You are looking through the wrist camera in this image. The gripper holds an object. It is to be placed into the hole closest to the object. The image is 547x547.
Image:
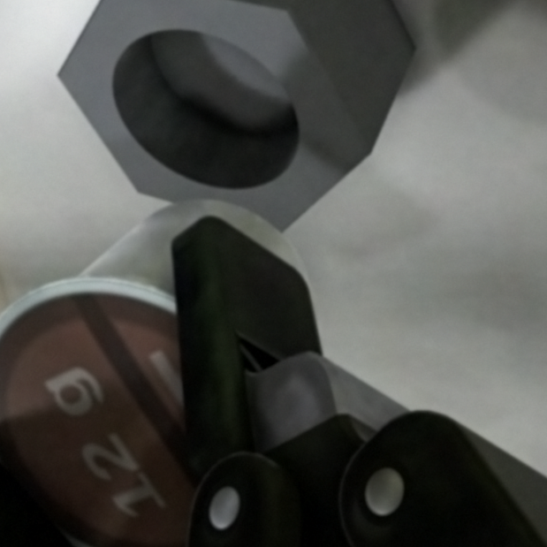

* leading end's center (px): [214, 289]
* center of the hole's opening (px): [202, 113]
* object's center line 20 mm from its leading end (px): [179, 344]
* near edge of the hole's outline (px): [236, 46]
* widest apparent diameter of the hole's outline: 202 px
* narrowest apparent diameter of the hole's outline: 139 px
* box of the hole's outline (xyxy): [112, 29, 299, 188]
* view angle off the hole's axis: 46°
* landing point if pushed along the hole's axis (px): [269, 183]

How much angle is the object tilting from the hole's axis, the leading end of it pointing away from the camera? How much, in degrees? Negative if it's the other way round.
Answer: 23

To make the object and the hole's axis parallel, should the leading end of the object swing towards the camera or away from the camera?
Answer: towards

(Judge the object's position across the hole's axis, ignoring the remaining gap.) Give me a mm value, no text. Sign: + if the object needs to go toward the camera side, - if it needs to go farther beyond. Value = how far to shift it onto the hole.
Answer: 8.0
